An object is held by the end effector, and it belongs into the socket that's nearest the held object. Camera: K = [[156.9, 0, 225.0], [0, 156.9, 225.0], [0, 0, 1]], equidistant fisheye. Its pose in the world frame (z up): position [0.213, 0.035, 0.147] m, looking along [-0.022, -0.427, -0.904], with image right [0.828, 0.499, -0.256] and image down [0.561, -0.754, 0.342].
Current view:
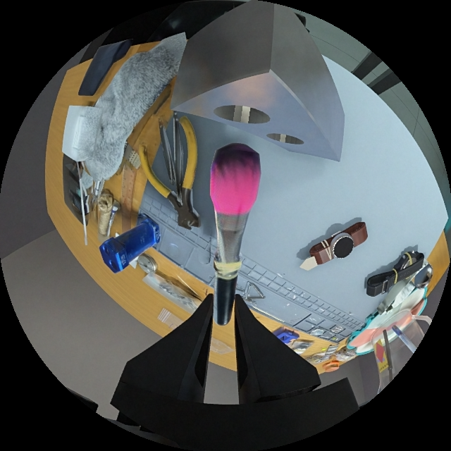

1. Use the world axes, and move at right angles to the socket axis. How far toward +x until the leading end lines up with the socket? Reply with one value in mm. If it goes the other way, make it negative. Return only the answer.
+1
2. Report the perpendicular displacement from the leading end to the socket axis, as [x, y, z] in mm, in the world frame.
[0.7, 0.3, 4.5]
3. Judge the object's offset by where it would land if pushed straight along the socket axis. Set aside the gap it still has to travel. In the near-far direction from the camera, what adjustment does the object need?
Move it nearer the camera.
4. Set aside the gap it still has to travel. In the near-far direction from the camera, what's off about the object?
It's too far from the camera.
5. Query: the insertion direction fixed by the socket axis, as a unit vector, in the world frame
[-0.39, 0.92, 0.00]
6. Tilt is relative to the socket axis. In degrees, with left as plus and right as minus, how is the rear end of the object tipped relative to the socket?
-3.6°
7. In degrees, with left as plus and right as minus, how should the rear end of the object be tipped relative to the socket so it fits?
+3.6°
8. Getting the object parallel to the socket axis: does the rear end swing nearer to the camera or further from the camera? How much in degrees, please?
Further, 0.6 deg
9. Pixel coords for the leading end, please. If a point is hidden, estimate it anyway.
[238, 144]
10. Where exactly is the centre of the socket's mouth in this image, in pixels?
[241, 115]
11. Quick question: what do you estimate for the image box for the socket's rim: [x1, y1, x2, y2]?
[213, 105, 270, 123]
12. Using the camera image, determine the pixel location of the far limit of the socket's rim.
[240, 122]
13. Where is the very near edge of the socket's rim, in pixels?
[243, 105]
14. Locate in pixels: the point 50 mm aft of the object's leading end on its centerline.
[229, 244]
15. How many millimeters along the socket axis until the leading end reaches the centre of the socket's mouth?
13 mm
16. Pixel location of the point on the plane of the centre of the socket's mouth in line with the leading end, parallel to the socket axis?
[241, 118]
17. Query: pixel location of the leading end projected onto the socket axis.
[237, 142]
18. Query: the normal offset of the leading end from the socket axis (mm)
5 mm
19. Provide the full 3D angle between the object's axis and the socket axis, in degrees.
3.7 deg
